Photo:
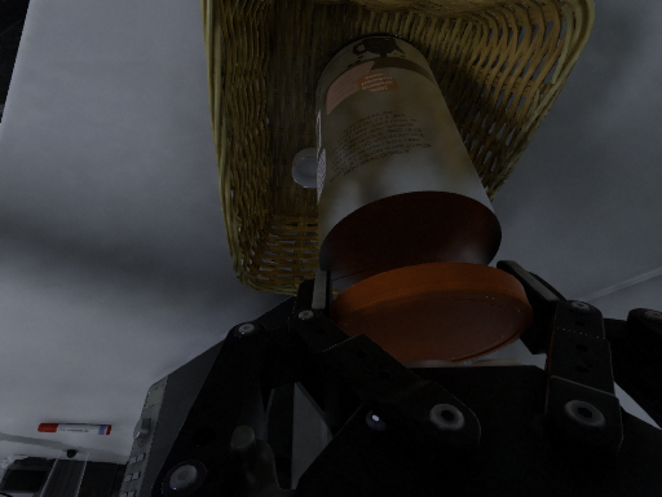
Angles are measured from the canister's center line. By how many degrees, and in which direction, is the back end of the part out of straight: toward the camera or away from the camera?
3°, away from the camera
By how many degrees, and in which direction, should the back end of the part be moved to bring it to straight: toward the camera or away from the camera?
3°, toward the camera
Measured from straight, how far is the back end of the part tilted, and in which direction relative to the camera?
3°, away from the camera
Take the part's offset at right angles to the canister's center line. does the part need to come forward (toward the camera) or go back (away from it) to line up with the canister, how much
forward, 13 mm
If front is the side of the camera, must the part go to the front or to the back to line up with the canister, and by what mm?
To the front, 13 mm.
